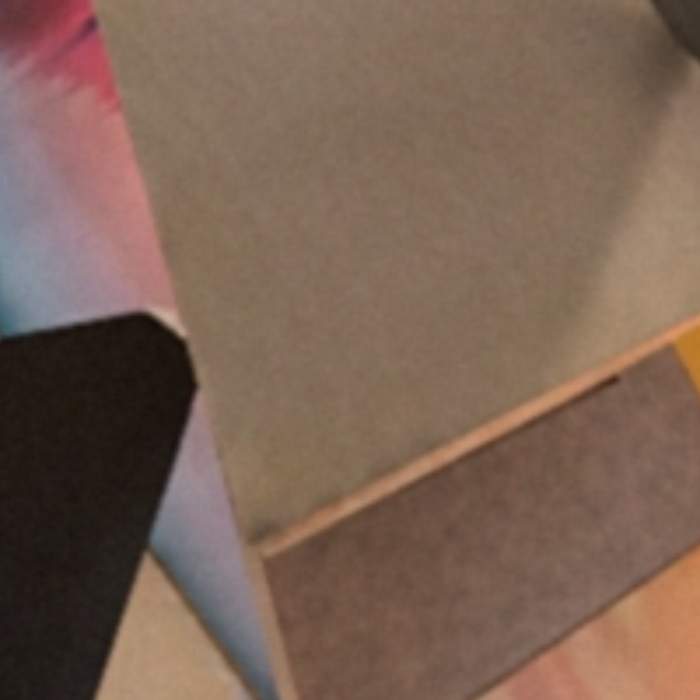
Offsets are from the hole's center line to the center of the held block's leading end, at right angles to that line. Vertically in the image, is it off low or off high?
Low
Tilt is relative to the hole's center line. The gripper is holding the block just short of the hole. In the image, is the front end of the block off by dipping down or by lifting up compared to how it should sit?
down
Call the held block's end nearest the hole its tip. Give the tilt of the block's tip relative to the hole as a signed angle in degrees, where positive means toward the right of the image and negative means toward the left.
+7°
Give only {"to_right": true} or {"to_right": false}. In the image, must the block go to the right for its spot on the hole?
{"to_right": true}
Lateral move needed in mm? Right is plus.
13 mm
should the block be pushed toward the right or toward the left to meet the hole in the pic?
toward the right
